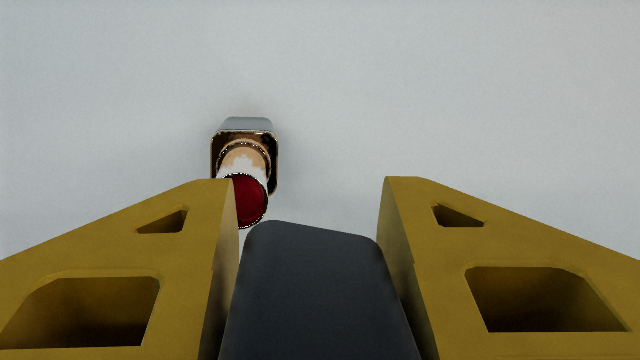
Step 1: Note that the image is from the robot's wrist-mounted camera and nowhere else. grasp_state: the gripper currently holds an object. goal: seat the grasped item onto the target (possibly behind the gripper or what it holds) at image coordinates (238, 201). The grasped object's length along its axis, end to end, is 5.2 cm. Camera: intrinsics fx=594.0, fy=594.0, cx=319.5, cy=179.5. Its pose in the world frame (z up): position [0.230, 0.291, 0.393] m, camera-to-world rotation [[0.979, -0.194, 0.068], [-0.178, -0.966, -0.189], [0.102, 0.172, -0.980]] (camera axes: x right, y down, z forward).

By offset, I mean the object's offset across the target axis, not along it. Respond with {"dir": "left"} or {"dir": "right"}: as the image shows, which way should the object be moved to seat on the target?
{"dir": "left"}
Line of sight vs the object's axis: 26°
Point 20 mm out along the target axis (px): (233, 235)
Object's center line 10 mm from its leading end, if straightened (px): (315, 332)
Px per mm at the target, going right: 6.5

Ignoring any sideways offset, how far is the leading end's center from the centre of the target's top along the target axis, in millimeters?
Can't tell exactly when looking along the axis: probably 26 to 37 mm. A side view would help.
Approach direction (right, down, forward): [-0.10, -0.17, 0.98]

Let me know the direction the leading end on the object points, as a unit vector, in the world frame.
[0.08, 0.09, -0.99]

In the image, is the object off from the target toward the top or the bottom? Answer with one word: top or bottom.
bottom

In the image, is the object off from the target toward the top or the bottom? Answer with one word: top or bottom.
bottom

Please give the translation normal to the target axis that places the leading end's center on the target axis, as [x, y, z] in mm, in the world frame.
[-7.3, 4.8, 0.0]
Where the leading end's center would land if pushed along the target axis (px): (290, 221)

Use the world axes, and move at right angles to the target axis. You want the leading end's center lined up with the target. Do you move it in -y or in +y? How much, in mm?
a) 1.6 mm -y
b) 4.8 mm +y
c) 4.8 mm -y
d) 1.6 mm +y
b
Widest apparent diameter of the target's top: 61 px
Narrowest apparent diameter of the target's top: 58 px
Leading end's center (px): (306, 292)

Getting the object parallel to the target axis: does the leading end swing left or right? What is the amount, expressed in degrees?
4° left

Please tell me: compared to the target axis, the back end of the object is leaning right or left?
Left

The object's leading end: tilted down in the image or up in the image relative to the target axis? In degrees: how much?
6° up

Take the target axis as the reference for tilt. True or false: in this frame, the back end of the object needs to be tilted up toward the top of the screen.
True

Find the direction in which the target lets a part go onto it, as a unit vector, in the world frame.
[0.00, 0.00, -1.00]
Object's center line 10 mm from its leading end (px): (308, 342)
